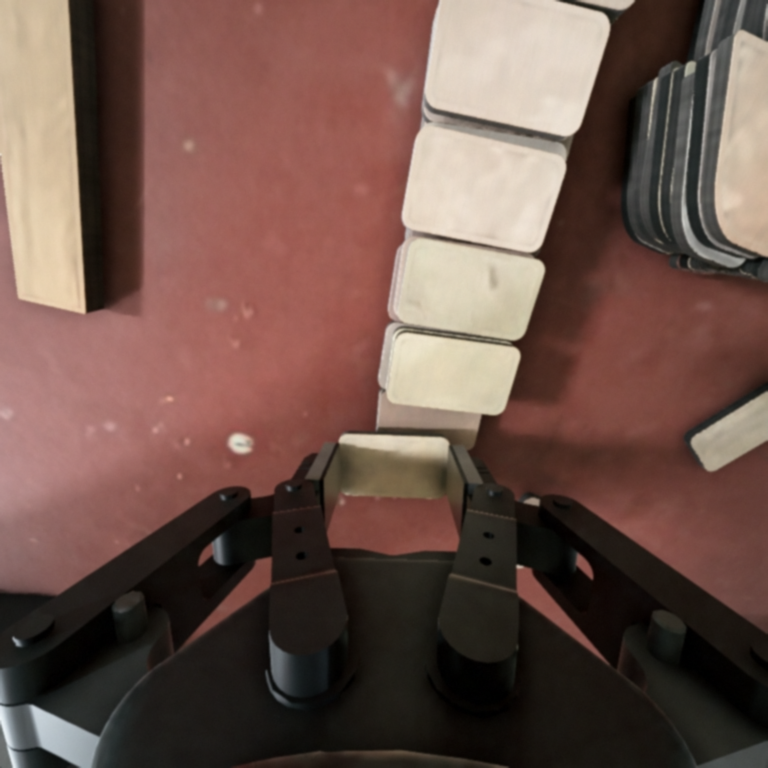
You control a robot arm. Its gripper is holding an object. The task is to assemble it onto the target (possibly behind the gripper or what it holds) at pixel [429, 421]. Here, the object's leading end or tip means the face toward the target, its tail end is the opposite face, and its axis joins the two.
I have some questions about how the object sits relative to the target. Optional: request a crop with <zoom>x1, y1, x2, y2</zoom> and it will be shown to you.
<zoom>230, 270, 550, 590</zoom>
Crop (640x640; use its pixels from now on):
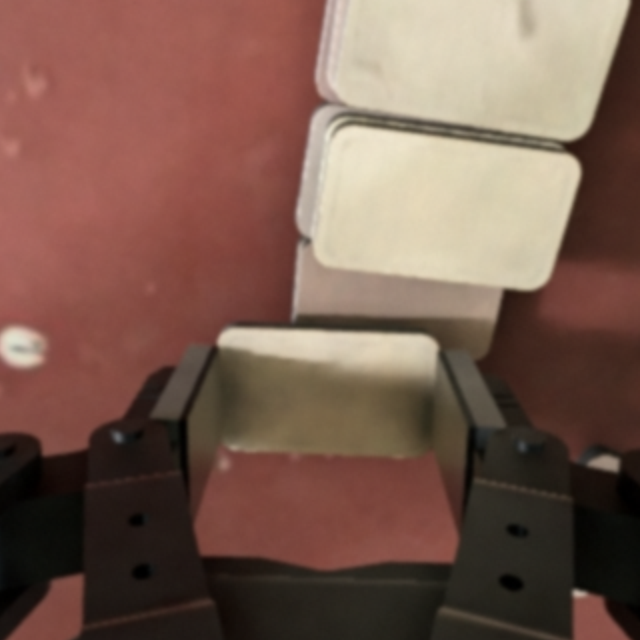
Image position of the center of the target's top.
x=399, y=303
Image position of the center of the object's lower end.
x=326, y=384
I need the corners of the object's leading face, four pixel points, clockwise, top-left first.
x=221, y=320, x=437, y=328, x=429, y=447, x=220, y=439
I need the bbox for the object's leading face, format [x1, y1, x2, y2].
[220, 320, 437, 447]
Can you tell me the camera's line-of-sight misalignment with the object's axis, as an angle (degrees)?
23.9
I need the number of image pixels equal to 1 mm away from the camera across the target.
3.8
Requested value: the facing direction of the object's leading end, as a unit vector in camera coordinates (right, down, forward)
[0.03, -0.19, 0.98]
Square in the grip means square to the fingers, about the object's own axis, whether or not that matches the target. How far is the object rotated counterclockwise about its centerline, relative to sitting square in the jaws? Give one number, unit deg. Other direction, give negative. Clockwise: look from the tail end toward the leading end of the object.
-0.9
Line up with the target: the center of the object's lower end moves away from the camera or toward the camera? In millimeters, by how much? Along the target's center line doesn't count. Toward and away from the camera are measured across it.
9.8 mm toward
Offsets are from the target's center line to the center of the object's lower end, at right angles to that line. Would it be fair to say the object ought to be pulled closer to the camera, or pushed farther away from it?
pulled
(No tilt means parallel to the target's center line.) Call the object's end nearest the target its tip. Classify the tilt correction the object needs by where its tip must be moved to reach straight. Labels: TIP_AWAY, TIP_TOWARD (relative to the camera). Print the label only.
TIP_TOWARD
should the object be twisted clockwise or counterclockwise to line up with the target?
clockwise
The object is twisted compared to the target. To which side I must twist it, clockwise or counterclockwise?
Clockwise
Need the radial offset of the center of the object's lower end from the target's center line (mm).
22.1
